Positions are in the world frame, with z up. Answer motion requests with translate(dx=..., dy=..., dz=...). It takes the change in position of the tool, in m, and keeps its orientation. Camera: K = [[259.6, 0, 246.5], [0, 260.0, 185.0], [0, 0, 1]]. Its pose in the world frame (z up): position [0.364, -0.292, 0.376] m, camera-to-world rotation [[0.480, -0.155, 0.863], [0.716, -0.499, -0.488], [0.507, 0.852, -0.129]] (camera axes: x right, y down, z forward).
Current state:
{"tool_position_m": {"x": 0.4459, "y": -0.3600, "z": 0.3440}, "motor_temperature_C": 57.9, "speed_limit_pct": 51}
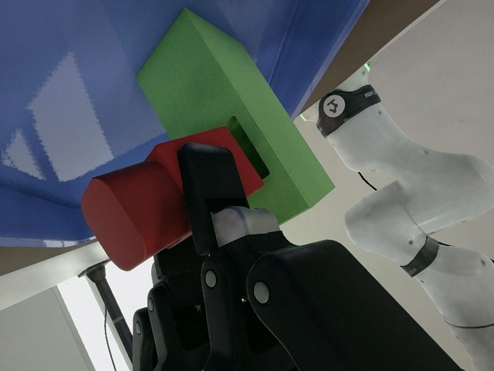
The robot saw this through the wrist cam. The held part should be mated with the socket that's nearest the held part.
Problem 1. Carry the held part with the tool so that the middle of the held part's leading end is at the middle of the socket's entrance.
translate(dx=0.0055, dy=0.0007, dz=-0.0039)
